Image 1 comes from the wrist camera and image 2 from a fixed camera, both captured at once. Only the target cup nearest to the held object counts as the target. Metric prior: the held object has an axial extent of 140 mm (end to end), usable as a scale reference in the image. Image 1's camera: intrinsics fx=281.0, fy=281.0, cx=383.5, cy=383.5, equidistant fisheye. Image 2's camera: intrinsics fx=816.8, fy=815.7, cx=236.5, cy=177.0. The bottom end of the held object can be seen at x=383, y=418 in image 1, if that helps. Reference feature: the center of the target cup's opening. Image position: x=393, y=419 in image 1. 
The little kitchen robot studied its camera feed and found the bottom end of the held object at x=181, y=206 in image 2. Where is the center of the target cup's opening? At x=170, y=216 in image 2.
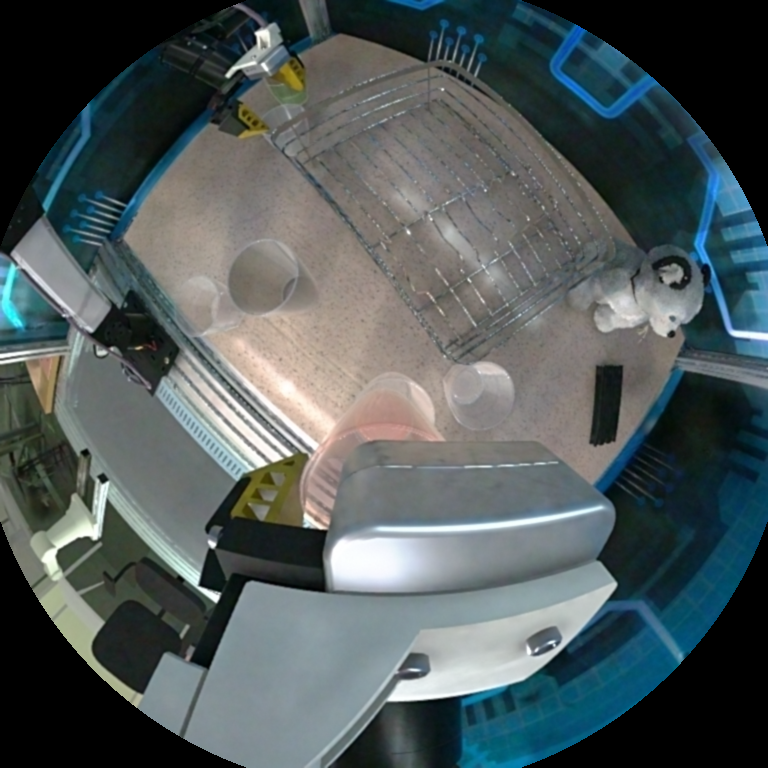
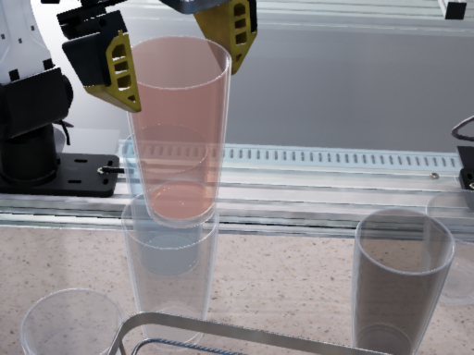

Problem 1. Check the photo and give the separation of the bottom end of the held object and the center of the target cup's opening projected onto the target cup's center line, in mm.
8.6 mm

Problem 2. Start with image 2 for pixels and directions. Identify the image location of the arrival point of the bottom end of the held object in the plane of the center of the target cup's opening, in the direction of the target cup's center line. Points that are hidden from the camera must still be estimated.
x=181, y=214

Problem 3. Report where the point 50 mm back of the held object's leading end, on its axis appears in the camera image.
x=179, y=158

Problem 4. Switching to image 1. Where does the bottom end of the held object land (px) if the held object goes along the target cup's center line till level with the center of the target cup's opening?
x=383, y=415

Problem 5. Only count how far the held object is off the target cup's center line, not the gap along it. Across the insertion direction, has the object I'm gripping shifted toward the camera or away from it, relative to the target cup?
It has shifted toward the camera.

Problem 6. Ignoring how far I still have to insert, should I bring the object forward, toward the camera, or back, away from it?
I should bring it back.

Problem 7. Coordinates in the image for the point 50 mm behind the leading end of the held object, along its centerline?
x=383, y=437

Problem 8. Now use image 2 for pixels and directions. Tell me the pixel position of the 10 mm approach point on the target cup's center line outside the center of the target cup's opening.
x=170, y=207

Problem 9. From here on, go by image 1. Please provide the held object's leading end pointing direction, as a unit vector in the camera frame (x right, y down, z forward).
[0.00, -0.18, 0.98]
